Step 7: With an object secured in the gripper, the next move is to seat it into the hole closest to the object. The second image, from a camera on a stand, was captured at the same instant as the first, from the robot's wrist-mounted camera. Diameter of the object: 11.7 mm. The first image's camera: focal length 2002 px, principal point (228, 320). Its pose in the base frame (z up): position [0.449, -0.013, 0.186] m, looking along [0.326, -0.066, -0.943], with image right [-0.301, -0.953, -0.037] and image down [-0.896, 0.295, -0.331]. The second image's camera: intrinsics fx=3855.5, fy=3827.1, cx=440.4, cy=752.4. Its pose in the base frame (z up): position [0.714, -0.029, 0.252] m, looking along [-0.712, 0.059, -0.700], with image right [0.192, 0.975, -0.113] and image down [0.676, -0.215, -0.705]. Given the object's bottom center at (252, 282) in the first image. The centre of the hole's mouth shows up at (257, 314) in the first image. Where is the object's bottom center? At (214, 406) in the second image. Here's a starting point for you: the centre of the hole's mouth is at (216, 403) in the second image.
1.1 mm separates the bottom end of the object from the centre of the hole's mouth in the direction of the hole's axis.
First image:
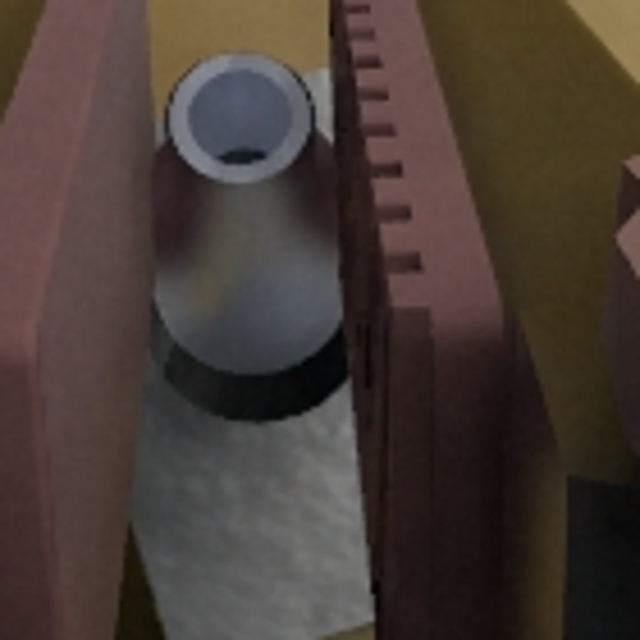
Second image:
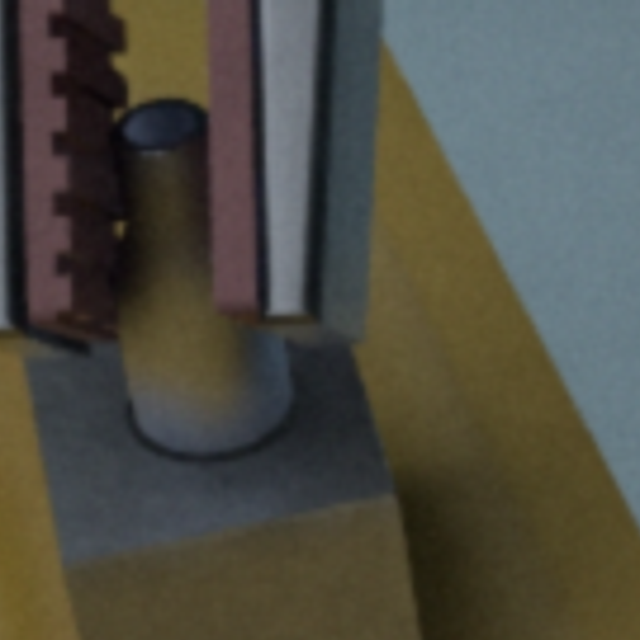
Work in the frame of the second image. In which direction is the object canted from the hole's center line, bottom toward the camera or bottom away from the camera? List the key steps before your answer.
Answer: If it were straight, the object would be seen about 51° from end-on
It's seen about 53° from end-on
Its upper end leans 53 - 51 = 2° away from the camera, so its bottom points toward the camera
Final answer: toward

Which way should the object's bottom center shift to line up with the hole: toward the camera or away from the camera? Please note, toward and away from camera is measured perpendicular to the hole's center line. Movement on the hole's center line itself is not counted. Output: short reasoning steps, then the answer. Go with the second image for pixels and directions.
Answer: The second image: bottom at (214, 406), hole at (216, 403)
The first image: bottom at (252, 282), hole at (257, 314)
Let g be the gap along the axis, d the offset away from the second image's camera, and s the offset to the right in the second image
s ≈ -0.2 mm
In the second image it looks -0.2 mm out along the axis: 0.78 g + 0.63 d = -0.2
In the first image it looks 1.9 mm out along the axis: 0.33 g - 0.92 d - 0.2 s = 1.9
Solving: g = 1.1 mm, d = -1.6 mm
Final answer: away

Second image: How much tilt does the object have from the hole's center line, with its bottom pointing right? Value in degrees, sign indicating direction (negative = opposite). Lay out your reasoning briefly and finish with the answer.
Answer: Bottom at (214, 406)
20 mm back along its center line: (171, 184)
If it were straight, that would be at (170, 189)
The difference has a component of 2.0 px right
At about 14.2 px/mm, that's 2.0 / 14.2 = 0.1 mm
Its upper end leans asin(0.1 / 20) = 0° that way
Final answer: 0
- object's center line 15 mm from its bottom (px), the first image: (245, 192)
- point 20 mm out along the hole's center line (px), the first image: (248, 183)
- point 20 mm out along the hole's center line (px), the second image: (173, 187)
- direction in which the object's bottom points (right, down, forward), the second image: [0.11, 0.73, 0.68]
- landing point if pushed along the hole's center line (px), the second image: (216, 417)
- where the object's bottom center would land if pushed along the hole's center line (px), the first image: (252, 288)
